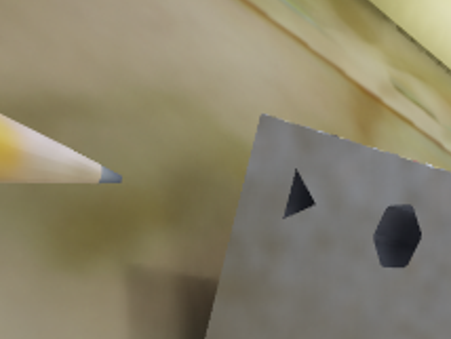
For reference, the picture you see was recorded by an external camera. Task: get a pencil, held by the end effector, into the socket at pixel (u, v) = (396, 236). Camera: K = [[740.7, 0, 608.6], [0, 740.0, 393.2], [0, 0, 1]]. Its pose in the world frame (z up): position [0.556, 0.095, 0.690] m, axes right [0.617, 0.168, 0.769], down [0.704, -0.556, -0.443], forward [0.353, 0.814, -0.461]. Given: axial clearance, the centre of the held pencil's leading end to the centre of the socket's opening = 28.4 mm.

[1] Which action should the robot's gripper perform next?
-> Tilt the pencil's tail end 8 deg toward the viewer, pivoting on its leading end. Shift the pencil 1.8 mm toward the top of the picture and 9.8 mm toward the viewer. Then guide it straight in.

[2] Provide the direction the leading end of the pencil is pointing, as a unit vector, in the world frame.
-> [0.71, 0.70, 0.10]

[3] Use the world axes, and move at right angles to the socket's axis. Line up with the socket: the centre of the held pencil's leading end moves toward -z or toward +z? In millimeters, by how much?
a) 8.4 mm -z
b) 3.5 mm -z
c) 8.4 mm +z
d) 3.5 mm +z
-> c

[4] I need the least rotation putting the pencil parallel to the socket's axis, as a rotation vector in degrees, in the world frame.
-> [-5, 4, 5]

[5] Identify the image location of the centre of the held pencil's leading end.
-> (120, 179)

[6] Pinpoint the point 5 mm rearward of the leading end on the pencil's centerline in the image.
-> (63, 164)

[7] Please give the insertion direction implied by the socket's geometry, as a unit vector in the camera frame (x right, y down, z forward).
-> [0.53, 0.03, 0.85]

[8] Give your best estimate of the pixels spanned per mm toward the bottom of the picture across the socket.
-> 7.8

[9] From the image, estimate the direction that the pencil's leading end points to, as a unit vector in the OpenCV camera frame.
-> [0.63, 0.06, 0.77]

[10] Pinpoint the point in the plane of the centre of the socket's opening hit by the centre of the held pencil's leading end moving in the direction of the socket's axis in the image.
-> (346, 237)

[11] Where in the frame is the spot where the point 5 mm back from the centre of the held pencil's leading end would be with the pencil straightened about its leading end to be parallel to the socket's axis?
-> (65, 165)

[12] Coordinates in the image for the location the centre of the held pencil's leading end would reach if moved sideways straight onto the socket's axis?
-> (171, 174)
